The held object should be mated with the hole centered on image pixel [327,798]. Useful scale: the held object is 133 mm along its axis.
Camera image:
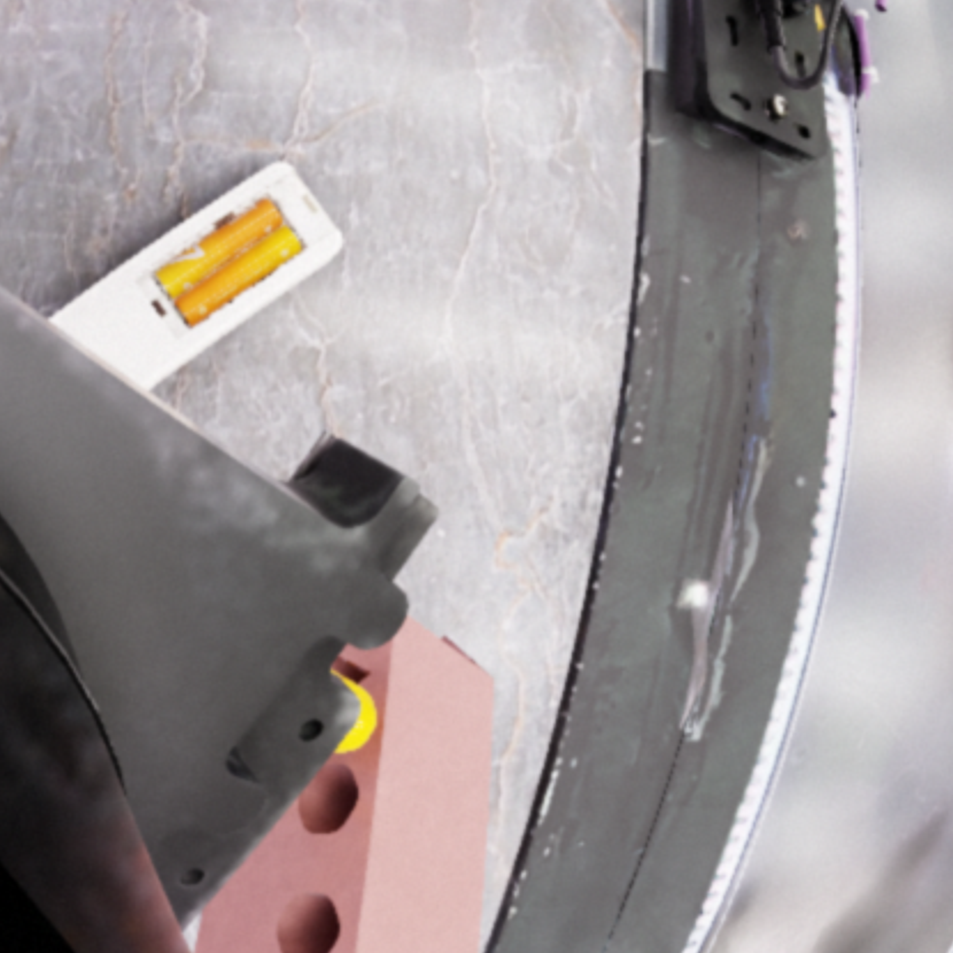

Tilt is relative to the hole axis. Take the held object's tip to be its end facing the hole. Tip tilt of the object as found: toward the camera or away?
As found, the tip is tilted 13° toward the camera.
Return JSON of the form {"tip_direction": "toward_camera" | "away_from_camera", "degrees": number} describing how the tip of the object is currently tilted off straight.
{"tip_direction": "toward_camera", "degrees": 13}
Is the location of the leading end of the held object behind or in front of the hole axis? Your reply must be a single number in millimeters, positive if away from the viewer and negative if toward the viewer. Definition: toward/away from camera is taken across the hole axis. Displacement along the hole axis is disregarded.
-2.3
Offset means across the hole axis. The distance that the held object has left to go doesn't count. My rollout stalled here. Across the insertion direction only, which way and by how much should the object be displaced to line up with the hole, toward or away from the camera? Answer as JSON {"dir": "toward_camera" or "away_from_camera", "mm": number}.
{"dir": "away_from_camera", "mm": 2.3}
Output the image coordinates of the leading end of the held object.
(364, 730)
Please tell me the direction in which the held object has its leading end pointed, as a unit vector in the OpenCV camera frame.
[0.76, 0.59, 0.29]
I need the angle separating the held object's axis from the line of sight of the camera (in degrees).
57
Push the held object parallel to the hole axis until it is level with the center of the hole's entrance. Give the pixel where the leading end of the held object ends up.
(368, 732)
